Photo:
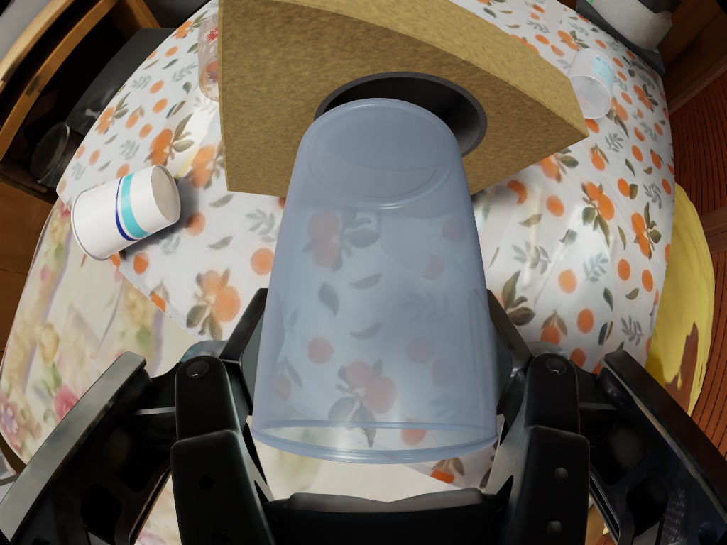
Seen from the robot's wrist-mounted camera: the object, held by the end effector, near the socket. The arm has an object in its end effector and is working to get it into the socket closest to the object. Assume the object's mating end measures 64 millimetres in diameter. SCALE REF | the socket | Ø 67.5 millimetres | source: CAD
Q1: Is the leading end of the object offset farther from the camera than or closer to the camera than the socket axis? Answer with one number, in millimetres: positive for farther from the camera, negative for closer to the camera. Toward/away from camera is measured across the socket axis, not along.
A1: -3.1
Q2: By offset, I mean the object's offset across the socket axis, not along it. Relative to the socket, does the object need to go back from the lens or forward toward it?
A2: Back from the lens, 3.1 mm.
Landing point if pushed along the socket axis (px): (379, 128)
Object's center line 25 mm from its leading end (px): (378, 211)
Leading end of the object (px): (379, 160)
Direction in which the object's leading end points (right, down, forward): [0.03, -0.92, 0.39]
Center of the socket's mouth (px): (400, 132)
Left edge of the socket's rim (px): (321, 134)
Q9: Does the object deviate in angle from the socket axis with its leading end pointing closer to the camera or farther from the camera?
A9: Farther
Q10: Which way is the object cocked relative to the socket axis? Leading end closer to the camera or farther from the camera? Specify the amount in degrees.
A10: 15° farther
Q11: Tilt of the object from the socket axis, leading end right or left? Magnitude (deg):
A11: 1° left
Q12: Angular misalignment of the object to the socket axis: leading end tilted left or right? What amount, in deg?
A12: 1° left
